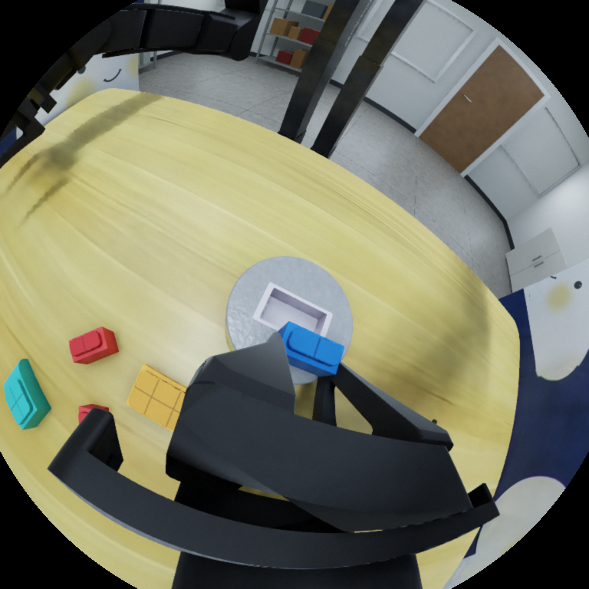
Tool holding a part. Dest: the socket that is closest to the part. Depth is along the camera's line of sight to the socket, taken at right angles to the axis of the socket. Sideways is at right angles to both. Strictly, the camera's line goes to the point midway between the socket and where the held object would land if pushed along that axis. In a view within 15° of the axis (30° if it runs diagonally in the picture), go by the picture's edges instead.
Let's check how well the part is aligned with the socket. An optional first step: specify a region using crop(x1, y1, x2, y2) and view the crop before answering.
crop(170, 260, 370, 460)
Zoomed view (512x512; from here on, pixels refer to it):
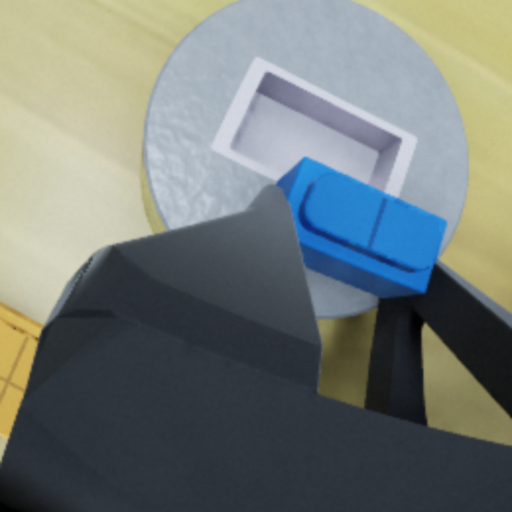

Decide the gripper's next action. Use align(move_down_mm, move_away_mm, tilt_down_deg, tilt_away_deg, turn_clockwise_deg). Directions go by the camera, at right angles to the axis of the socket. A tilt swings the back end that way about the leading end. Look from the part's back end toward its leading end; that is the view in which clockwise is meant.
align(-20.2, 9.9, 2, -2, 1)

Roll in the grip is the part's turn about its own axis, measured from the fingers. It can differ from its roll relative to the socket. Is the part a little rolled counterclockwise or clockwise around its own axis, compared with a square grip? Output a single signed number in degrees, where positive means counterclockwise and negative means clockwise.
0
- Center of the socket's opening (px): [320, 143]
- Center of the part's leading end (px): [332, 240]
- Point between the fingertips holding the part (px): [334, 241]
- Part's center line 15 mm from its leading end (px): [358, 230]
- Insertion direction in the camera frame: [-0.30, 0.33, 0.89]
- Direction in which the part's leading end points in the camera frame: [-0.31, 0.37, 0.88]
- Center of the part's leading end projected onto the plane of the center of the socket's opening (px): [326, 241]
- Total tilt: 2°
